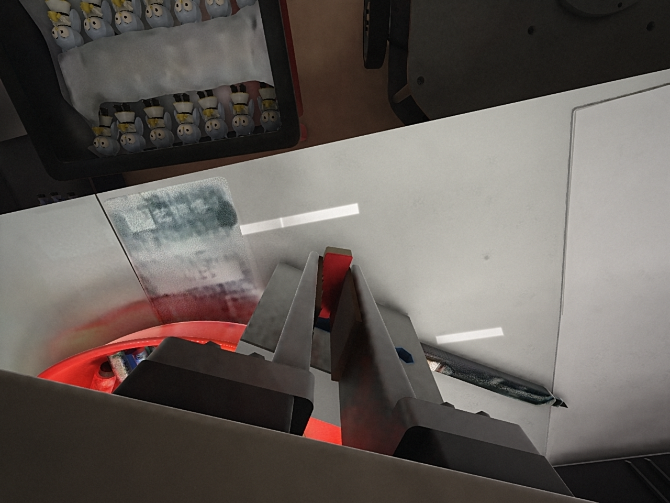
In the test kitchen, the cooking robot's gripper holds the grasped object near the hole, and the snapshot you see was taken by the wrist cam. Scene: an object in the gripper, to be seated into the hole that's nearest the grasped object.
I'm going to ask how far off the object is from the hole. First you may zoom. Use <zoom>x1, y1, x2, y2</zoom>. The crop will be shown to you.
<zoom>250, 240, 380, 370</zoom>
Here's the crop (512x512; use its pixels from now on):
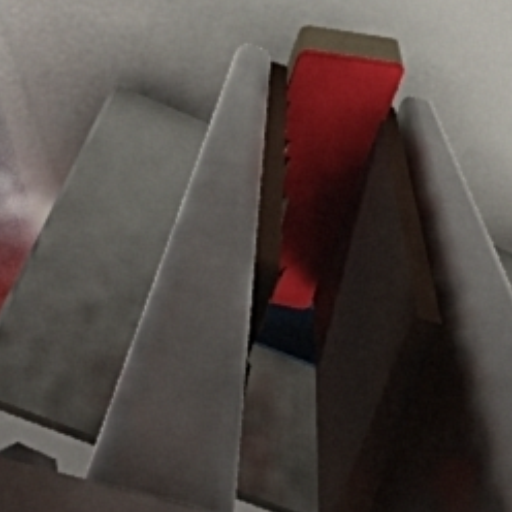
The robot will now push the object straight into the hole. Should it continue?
No. Swing the object's back end 7 degrees to the right, pivoting on its leading end. Shift the object 4.7 mm to the right and 2.7 mm away from the viewer. Then guide it straight in.
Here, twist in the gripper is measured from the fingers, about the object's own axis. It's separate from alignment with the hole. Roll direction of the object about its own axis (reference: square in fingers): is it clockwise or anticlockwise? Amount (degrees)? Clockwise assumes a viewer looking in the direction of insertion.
0 degrees
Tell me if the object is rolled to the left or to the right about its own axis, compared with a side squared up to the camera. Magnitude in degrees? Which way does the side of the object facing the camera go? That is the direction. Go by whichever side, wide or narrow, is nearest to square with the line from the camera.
8 degrees right
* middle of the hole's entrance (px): [284, 324]
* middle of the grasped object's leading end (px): [263, 283]
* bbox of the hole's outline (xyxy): [231, 279, 333, 371]
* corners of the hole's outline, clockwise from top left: [239, 279], [333, 317], [332, 371], [231, 331]
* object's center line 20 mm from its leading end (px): [313, 144]
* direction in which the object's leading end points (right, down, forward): [-0.31, 0.89, 0.32]
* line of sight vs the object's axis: 58 degrees
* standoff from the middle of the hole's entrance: 5.4 mm
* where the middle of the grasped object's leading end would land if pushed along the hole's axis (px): [246, 316]
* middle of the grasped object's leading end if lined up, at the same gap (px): [302, 291]
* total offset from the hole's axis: 5.5 mm
